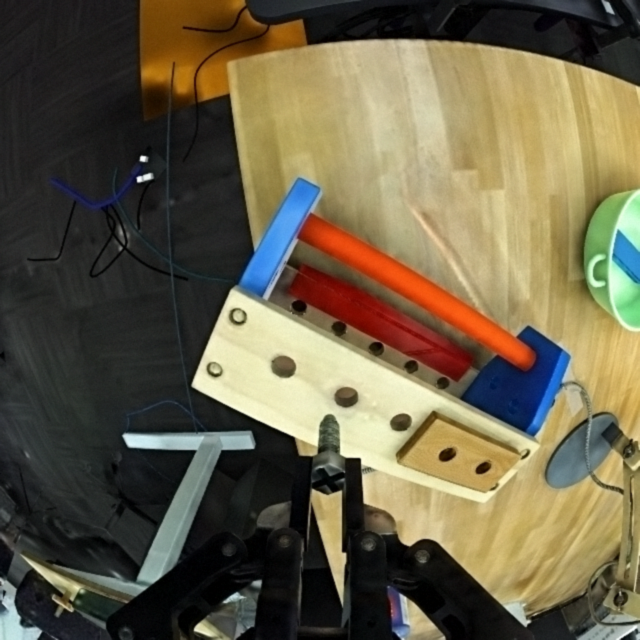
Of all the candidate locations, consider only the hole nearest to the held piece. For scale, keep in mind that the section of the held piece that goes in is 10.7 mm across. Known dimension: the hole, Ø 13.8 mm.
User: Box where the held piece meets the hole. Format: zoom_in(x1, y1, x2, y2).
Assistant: zoom_in(270, 350, 380, 460)
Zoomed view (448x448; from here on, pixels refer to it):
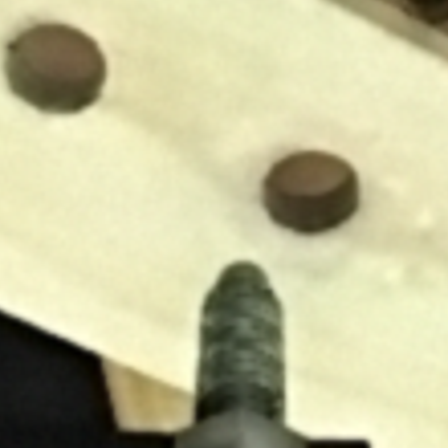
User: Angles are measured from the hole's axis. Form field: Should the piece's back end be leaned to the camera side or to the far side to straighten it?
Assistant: The back end should be leaned 5° to the far side.
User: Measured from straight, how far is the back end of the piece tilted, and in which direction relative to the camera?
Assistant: 5°, toward the camera
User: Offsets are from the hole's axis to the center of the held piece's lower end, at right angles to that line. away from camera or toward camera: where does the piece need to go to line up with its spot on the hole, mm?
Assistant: toward camera, 7.3 mm
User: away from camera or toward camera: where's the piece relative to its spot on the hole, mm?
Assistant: away from camera, 7.3 mm
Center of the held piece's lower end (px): (242, 281)
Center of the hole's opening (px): (310, 193)
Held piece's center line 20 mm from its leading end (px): (240, 364)
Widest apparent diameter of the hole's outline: 97 px
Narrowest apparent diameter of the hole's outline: 80 px
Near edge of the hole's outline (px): (310, 151)
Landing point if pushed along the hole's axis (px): (243, 237)
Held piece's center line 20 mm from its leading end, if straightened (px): (242, 374)
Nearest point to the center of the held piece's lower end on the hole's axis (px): (314, 236)
